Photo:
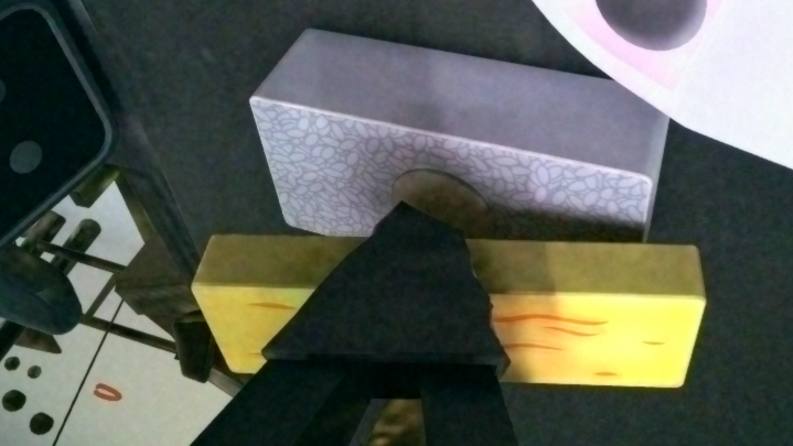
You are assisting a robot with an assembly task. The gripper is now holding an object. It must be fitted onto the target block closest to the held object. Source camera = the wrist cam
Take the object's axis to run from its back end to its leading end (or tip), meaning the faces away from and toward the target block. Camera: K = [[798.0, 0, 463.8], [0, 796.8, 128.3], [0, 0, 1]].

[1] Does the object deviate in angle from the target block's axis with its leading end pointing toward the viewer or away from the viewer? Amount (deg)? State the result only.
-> 5.0 deg away
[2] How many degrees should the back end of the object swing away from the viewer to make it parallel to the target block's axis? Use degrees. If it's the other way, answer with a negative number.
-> +5.0
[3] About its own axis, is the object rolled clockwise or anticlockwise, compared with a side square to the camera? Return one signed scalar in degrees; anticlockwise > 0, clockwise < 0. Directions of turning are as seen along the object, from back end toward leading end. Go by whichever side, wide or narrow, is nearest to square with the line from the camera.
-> +6.3
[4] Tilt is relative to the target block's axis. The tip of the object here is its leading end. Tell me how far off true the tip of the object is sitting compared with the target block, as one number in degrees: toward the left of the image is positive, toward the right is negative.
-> 14.7°
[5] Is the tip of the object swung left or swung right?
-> It's swung left.
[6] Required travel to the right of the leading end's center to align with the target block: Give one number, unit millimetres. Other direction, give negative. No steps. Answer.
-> -7
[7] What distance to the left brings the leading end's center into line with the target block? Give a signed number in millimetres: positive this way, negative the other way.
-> +7
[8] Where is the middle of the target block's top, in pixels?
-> (439, 212)
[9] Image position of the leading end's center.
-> (453, 283)
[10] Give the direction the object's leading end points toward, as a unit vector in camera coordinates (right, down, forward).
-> [0.06, -0.69, 0.73]
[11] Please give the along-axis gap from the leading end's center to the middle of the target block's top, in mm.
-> 12
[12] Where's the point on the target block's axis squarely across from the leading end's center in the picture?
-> (414, 265)
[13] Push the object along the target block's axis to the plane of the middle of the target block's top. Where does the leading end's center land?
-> (476, 228)
